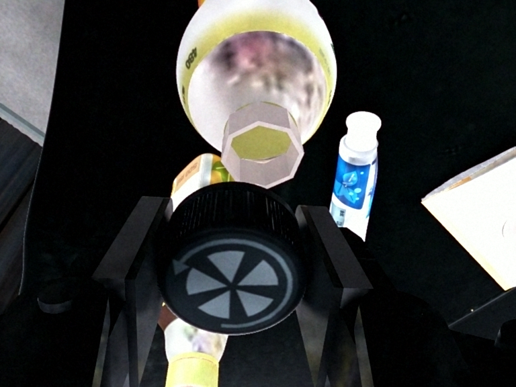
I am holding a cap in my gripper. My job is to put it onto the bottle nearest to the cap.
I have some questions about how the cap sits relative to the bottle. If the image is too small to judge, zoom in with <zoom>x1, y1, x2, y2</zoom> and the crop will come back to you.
<zoom>110, 80, 380, 350</zoom>
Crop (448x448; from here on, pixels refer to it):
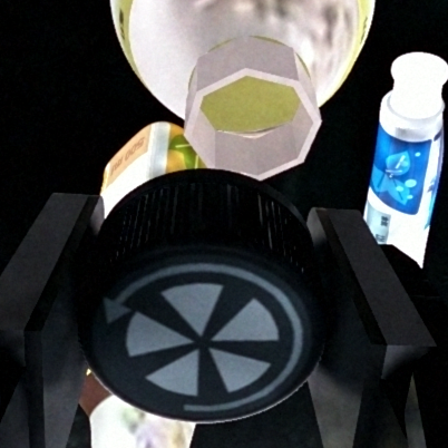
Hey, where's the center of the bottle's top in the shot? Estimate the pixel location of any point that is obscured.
(252, 128)
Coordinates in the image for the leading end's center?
(205, 263)
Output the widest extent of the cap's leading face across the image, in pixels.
219
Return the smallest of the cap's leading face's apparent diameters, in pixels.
176
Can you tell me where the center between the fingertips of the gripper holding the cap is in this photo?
(203, 279)
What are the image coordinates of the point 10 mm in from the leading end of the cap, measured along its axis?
(203, 309)
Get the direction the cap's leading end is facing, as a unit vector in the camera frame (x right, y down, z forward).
[-0.03, -0.51, 0.86]
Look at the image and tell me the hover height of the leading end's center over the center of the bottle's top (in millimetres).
35.2
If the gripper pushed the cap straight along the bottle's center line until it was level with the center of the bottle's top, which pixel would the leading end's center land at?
(209, 125)
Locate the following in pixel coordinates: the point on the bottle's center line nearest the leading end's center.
(261, 267)
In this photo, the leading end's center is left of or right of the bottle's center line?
Left
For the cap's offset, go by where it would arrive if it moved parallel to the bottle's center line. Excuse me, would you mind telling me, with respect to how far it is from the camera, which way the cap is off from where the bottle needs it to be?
Too near the camera
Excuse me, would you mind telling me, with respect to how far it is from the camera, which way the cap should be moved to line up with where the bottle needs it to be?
Farther from the camera
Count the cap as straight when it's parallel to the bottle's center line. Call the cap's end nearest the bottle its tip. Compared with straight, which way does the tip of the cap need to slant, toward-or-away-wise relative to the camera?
Toward the camera
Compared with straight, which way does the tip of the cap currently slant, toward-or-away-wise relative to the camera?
Away from the camera
